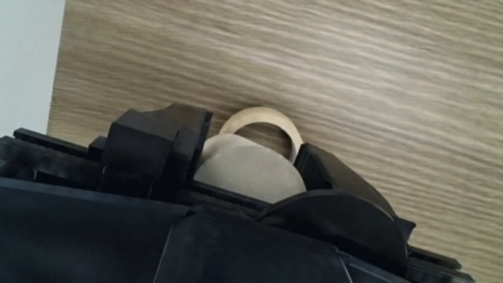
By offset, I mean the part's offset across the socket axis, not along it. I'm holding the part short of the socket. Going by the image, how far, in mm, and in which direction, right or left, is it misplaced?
15 mm, left

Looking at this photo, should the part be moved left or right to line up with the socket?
It should be moved right.

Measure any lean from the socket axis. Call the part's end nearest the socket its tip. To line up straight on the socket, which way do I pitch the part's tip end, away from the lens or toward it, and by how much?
Toward the lens, 13°

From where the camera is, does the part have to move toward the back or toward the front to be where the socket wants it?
front

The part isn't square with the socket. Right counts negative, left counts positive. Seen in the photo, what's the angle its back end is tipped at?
-5°
